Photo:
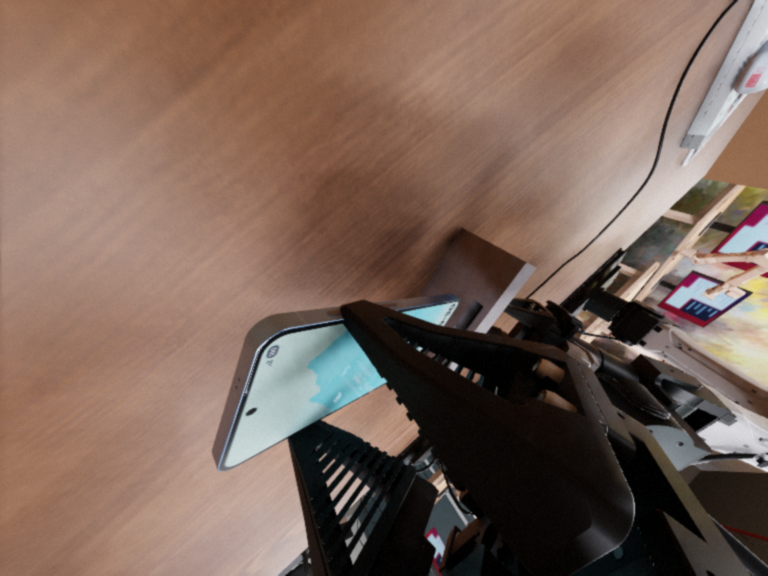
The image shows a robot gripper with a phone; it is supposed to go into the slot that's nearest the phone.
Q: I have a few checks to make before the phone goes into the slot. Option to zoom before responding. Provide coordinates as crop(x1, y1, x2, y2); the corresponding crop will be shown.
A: crop(110, 110, 520, 520)
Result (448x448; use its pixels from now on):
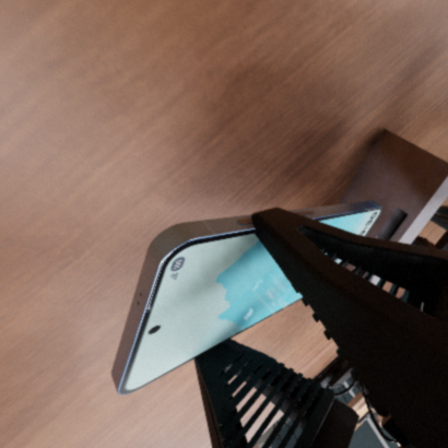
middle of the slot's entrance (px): (376, 247)
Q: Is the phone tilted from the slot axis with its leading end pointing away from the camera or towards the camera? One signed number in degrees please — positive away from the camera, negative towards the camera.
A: 7.2
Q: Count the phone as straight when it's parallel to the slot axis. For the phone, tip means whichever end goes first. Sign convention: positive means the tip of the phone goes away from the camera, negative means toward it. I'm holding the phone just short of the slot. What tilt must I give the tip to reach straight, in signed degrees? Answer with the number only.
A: -7.2
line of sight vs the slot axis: 30.4°
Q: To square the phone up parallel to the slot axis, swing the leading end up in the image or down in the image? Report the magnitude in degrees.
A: down, 8.4°
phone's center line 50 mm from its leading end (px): (316, 256)
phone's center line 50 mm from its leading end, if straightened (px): (307, 244)
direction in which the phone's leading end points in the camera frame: [0.61, -0.02, 0.79]
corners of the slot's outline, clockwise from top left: (397, 206), (408, 214), (356, 285), (348, 275)
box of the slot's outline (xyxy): [348, 206, 408, 285]
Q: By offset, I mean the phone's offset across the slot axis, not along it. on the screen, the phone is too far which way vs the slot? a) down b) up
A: b
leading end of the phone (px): (355, 242)
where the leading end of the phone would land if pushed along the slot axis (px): (375, 241)
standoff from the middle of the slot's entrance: 27.5 mm
